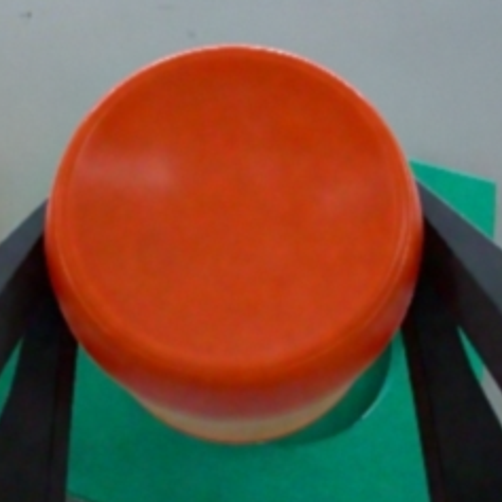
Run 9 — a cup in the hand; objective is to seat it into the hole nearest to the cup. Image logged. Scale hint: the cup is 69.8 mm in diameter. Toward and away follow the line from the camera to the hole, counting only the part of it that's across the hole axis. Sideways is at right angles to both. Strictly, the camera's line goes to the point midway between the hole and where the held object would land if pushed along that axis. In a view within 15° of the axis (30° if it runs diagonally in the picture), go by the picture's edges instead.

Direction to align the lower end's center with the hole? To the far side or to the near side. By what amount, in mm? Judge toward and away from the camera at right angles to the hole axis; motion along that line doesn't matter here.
Far side, 5 mm

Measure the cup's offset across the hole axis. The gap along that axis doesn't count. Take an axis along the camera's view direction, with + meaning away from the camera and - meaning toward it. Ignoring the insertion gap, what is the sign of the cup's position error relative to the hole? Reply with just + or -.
-

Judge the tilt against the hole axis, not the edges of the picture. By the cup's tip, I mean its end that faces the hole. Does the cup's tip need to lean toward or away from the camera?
It needs to lean toward the camera.

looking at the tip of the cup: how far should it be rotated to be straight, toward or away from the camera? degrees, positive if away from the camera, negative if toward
-13°

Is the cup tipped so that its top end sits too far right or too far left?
left

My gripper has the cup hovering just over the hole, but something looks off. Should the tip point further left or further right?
Further left.

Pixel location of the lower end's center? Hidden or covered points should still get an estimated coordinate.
(238, 309)

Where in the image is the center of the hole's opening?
(281, 321)

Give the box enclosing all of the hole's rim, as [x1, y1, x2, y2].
[151, 211, 403, 446]

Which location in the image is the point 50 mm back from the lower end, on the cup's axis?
(235, 264)

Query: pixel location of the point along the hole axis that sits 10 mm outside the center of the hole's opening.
(287, 308)

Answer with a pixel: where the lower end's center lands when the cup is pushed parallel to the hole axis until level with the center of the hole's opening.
(234, 322)
